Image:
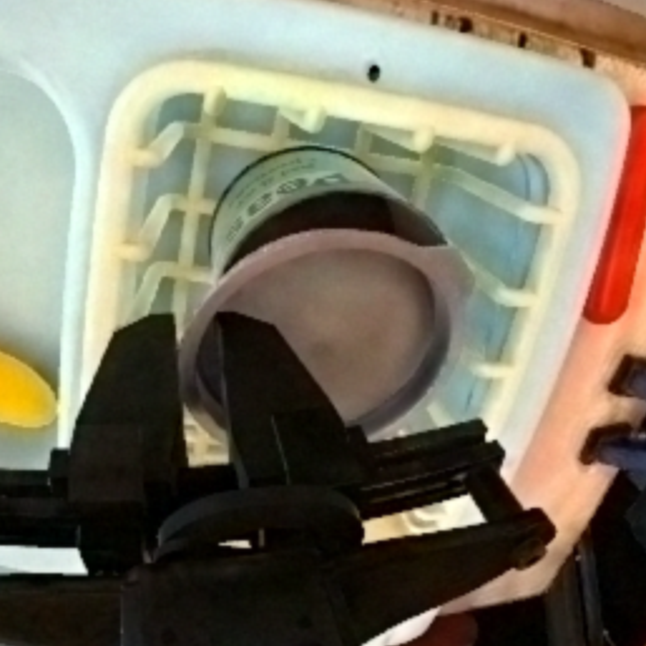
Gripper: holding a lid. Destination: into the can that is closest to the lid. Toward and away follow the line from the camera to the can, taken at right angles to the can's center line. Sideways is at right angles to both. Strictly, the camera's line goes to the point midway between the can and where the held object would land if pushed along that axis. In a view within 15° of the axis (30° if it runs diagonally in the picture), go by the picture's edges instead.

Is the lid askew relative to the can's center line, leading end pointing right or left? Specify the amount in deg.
0°

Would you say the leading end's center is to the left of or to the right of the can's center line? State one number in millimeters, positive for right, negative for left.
-7.9

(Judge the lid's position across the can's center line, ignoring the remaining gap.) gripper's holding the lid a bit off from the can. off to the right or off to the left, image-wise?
to the left

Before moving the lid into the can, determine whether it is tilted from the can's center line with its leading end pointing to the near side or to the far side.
near side

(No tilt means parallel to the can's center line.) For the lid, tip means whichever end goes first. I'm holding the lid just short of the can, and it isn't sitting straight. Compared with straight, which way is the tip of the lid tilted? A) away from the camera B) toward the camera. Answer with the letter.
B

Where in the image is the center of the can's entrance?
(340, 309)

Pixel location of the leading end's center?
(318, 339)

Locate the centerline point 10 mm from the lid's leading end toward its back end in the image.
(329, 364)

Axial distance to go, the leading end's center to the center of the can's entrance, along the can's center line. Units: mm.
10.4 mm

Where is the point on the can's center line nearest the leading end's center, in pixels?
(350, 328)

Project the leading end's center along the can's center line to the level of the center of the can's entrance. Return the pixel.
(310, 319)

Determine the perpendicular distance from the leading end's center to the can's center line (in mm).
8.0 mm
